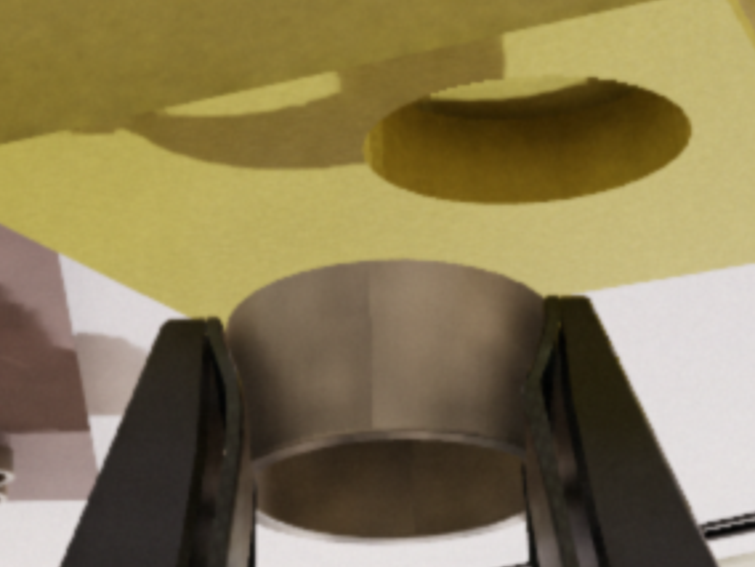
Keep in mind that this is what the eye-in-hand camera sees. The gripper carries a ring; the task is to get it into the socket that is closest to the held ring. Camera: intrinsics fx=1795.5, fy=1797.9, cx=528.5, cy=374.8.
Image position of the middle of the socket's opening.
[527, 145]
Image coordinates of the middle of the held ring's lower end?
[392, 333]
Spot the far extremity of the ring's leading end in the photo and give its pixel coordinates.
[401, 395]
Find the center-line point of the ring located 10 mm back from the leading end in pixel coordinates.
[395, 454]
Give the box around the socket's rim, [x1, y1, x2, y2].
[363, 75, 690, 204]
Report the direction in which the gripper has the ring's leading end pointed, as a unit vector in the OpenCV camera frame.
[-0.05, -0.92, 0.39]
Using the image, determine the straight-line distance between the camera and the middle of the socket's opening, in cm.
14.4 cm
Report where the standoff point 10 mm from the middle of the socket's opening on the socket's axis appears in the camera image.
[535, 264]
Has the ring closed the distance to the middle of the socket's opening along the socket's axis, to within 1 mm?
no
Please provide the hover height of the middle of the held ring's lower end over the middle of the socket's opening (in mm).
14.9 mm
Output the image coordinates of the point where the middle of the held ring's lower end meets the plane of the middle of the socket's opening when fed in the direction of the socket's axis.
[384, 153]
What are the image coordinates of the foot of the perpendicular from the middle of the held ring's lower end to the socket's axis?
[540, 324]
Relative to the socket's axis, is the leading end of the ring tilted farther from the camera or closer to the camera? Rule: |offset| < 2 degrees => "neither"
farther
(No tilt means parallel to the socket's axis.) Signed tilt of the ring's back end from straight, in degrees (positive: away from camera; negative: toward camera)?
-7.8°
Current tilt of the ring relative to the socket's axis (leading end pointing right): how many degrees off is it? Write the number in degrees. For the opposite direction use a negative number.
0.8
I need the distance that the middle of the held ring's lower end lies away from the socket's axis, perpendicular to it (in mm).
11.4 mm
